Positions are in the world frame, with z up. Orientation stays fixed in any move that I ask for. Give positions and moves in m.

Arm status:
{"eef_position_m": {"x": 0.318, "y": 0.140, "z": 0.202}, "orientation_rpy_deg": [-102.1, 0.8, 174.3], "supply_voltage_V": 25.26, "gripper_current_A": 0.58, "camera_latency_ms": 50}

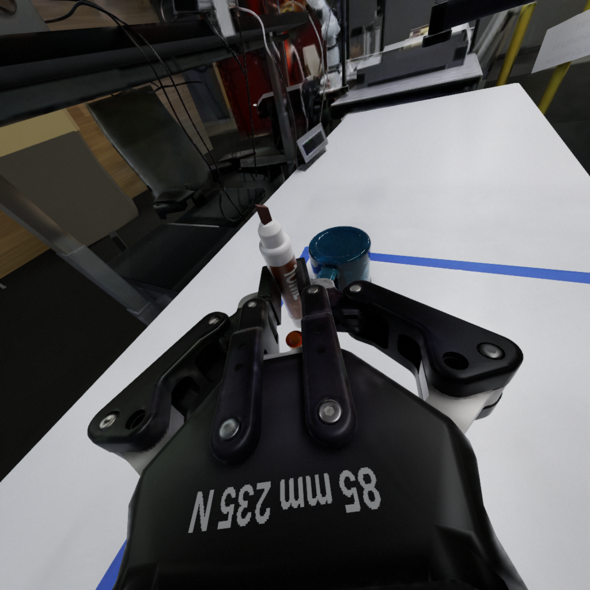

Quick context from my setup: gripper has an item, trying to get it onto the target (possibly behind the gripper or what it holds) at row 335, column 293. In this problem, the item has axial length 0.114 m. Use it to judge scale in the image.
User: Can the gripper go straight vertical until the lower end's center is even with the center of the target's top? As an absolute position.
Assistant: {"x": 0.318, "y": 0.140, "z": 0.178}
